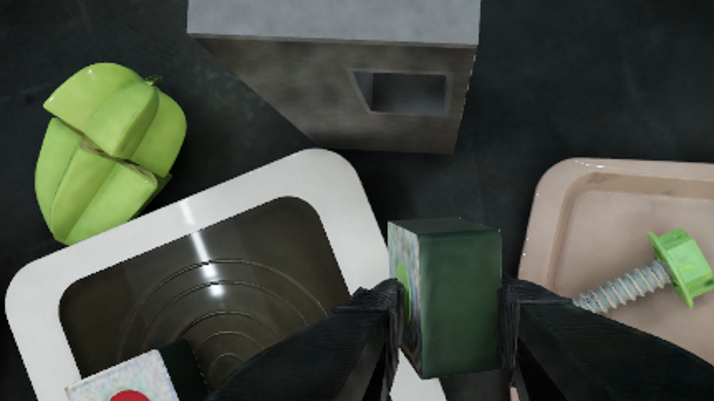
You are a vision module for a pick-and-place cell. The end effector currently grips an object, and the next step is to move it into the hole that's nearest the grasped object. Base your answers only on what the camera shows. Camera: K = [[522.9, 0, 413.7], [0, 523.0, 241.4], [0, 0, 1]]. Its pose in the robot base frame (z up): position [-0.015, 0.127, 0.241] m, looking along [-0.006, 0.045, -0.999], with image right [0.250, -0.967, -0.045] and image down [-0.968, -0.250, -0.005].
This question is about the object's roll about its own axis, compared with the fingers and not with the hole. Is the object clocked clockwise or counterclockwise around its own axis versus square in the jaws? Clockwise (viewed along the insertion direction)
clockwise
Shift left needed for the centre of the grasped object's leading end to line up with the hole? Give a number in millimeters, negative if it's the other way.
11.6
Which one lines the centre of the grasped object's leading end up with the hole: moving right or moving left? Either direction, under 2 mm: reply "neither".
left
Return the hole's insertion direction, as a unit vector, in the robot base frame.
[0.98, 0.20, 0.00]
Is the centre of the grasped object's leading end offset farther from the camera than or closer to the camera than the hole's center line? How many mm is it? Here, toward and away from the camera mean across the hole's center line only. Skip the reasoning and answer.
closer, 0.2 mm
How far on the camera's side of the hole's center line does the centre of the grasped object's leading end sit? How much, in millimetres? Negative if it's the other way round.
0.2
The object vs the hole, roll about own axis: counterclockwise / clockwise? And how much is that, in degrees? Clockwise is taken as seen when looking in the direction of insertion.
clockwise, 16 degrees
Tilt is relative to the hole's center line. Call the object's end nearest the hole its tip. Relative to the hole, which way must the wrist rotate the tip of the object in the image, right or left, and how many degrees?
Right, 5 degrees
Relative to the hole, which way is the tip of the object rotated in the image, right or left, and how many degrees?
Left, 5 degrees
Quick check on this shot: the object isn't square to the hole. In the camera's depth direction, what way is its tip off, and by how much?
Toward the camera, 9°
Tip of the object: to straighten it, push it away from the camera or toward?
Away
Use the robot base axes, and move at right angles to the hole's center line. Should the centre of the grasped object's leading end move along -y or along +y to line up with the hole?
+y
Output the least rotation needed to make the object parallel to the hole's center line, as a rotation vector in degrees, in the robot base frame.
[-2, 9, -4]
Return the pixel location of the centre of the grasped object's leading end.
[438, 224]
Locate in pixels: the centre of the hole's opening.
[403, 95]
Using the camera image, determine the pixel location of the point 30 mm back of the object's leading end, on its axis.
[441, 328]
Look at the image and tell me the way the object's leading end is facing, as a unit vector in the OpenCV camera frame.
[-0.03, -0.99, -0.15]
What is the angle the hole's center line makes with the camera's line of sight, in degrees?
74 degrees
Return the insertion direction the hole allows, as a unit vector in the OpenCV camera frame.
[0.05, -1.00, 0.00]
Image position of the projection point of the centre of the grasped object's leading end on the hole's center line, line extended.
[397, 222]
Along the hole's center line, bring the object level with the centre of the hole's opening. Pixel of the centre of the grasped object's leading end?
[445, 97]
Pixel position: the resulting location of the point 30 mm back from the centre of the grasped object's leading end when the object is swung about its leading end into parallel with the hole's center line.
[432, 331]
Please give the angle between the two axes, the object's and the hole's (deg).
10 degrees
